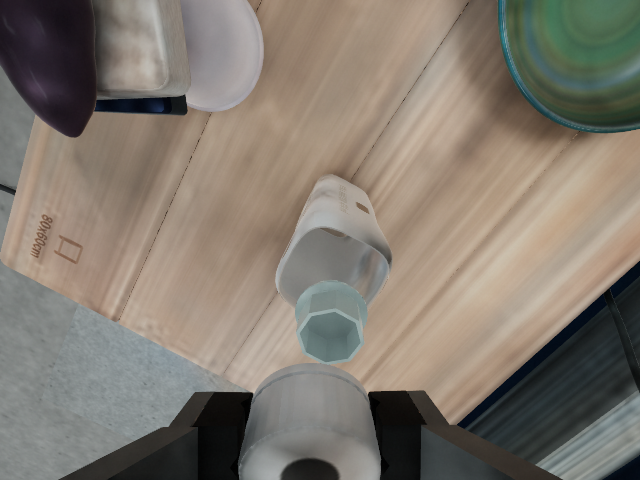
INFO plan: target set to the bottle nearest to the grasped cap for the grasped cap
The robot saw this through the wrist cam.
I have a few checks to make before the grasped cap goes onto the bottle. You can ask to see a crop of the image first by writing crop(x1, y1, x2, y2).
crop(170, 160, 490, 480)
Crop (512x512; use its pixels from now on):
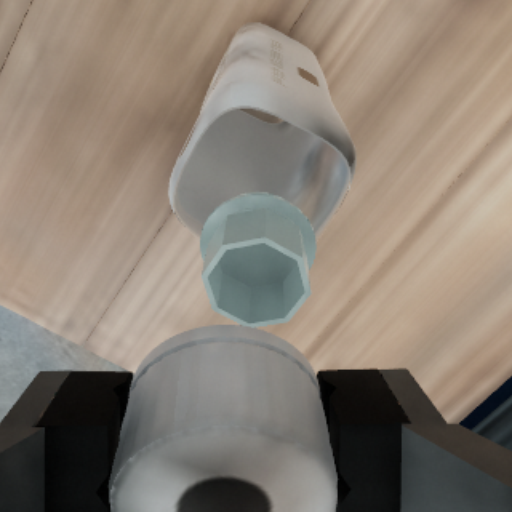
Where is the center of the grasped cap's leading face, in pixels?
[225, 396]
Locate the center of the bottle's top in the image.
[256, 285]
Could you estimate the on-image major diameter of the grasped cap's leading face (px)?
188
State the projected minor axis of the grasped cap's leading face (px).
139
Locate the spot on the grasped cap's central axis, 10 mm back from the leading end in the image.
[224, 455]
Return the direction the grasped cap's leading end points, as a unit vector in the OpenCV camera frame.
[-0.02, -0.35, 0.94]
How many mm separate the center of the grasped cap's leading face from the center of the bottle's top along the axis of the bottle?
34 mm
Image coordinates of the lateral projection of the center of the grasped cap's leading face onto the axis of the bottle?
[251, 414]
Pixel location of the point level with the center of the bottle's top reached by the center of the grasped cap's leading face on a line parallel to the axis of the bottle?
[237, 271]
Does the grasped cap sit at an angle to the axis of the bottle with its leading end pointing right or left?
Left
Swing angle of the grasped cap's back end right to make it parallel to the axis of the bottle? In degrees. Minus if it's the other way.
-4.3
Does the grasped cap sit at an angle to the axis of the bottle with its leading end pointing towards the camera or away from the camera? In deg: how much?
0.8 degrees towards
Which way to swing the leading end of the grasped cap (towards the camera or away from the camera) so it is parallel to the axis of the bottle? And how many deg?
0.8 degrees away
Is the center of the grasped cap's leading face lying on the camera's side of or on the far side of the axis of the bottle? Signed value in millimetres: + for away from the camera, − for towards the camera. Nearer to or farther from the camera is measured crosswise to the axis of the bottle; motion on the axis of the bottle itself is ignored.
-4
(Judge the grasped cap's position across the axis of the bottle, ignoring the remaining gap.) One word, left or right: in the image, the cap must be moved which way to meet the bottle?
right
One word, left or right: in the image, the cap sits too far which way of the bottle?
left
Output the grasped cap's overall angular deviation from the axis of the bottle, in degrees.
4.4
